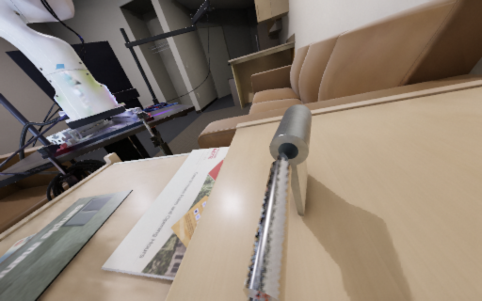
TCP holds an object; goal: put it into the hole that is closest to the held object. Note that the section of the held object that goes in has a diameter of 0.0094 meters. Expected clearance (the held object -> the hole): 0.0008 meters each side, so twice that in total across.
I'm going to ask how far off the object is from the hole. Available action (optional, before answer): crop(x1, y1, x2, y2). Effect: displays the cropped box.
crop(230, 110, 330, 210)
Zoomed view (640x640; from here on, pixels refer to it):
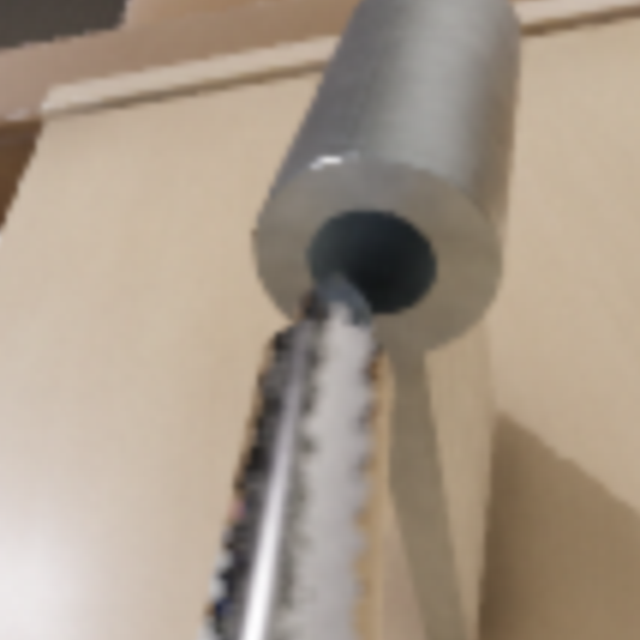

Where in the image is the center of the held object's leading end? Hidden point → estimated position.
(337, 279)

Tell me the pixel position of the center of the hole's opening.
(370, 264)

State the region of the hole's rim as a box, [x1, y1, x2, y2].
[307, 209, 437, 314]

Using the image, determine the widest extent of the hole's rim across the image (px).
131 px

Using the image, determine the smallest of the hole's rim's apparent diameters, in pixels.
103 px

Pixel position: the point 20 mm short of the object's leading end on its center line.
(314, 449)

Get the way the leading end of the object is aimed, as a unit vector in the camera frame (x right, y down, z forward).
[0.31, -0.54, 0.78]

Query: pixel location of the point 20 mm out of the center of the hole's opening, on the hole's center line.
(326, 422)

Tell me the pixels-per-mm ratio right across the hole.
12.0

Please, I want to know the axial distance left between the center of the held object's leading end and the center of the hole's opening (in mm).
4.9 mm

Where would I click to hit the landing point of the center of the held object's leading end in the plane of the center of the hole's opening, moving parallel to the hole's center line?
(347, 247)

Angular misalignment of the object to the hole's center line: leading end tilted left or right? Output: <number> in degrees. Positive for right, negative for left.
-5.3

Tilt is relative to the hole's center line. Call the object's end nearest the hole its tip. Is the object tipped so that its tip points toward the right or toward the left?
Its tip points toward the left.

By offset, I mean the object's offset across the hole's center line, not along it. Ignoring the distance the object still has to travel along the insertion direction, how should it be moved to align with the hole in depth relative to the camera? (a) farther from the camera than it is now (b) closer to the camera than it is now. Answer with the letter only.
a

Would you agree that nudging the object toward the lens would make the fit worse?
Yes
